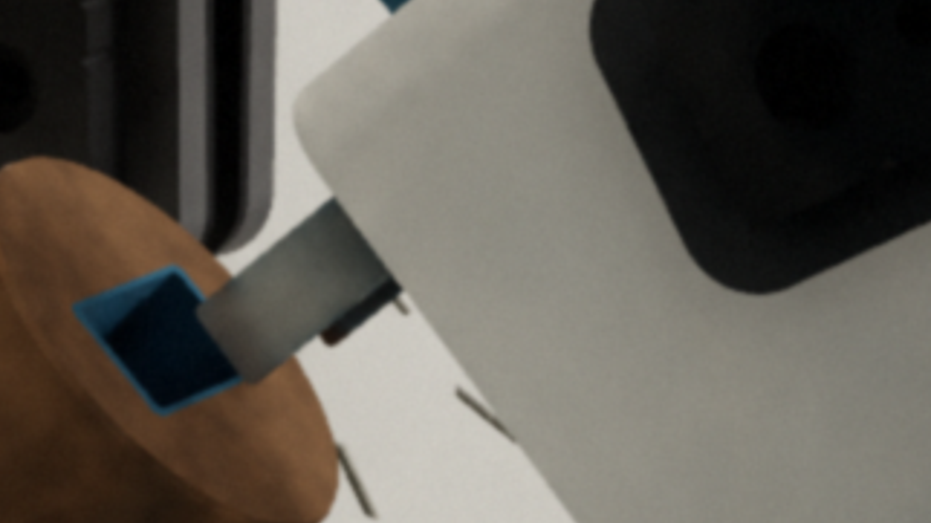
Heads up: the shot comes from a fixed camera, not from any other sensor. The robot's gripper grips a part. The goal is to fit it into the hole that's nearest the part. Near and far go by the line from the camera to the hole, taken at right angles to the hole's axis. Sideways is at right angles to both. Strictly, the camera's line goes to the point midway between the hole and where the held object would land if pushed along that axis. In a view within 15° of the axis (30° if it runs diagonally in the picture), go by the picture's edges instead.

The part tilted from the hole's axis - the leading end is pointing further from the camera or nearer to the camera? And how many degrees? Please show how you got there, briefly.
Leading end at (263, 329)
20 mm back along its center line: (482, 152)
If it were straight, that would be at (477, 135)
The difference has a component of 6.5 px nearer to the camera
At about 5.62 px/mm, that's 6.5 / 5.62 = 1.2 mm
Its rear end leans asin(1.2 / 20) = 3° that way, so its leading end points further from the camera
=> 3 degrees further
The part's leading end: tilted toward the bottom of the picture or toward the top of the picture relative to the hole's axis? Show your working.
Leading end at (263, 329)
20 mm back along its center line: (482, 152)
If it were straight, that would be at (477, 135)
The difference has a component of 16.6 px toward the bottom of the picture
At about 15.69 px/mm, that's 16.6 / 15.69 = 1.1 mm
Its rear end leans asin(1.1 / 20) = 3° that way, so its leading end points toward the top of the picture
=> Up
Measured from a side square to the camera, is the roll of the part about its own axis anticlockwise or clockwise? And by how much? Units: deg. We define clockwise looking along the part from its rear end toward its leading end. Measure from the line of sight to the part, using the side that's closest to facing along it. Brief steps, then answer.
Across its leading end, its midline runs from (234, 290) to (291, 368)
Square to the camera, that would run from (232, 291) to (293, 367)
So it's rolled about 6° clockwise
=> 6 degrees clockwise
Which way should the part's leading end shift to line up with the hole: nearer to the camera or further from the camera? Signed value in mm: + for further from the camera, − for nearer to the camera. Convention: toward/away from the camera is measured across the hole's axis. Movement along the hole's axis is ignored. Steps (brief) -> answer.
Leading end at (263, 329), hole at (168, 339)
Gap along the axis ≈ 4.6 mm
Pushed straight in, it lands at (215, 373)
Its miss has a component of 11.7 px further from the camera
Scale that way ≈ 6.1 px/mm
Offset = 11.7 / 6.1 = 1.9 mm
=> -1.9
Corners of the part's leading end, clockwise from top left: (189, 311), (278, 270), (335, 347), (246, 390)
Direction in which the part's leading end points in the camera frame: [-0.68, 0.56, 0.47]
